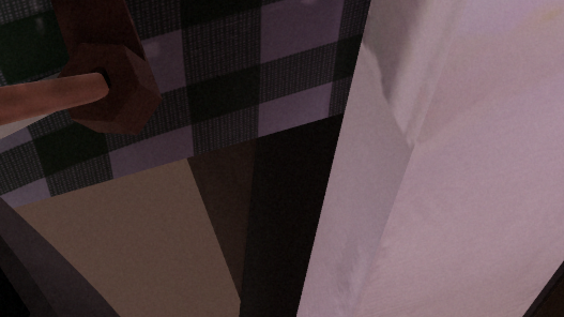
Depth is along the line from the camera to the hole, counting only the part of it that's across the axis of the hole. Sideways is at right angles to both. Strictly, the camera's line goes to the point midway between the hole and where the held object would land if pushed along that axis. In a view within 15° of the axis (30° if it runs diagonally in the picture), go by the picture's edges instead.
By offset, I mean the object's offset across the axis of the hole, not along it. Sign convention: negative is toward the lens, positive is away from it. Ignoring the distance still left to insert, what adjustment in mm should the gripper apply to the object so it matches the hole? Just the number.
5.3
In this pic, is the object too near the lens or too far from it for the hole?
Too near
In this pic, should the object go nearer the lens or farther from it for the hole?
Farther
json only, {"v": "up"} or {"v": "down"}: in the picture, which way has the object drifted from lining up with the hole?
{"v": "down"}
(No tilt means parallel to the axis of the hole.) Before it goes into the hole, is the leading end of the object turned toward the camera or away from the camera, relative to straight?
away
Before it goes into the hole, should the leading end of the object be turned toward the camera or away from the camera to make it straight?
toward
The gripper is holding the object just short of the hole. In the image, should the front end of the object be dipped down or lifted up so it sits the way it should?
down
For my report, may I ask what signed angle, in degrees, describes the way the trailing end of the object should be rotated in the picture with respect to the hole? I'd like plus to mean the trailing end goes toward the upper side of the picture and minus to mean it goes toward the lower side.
+9.2°
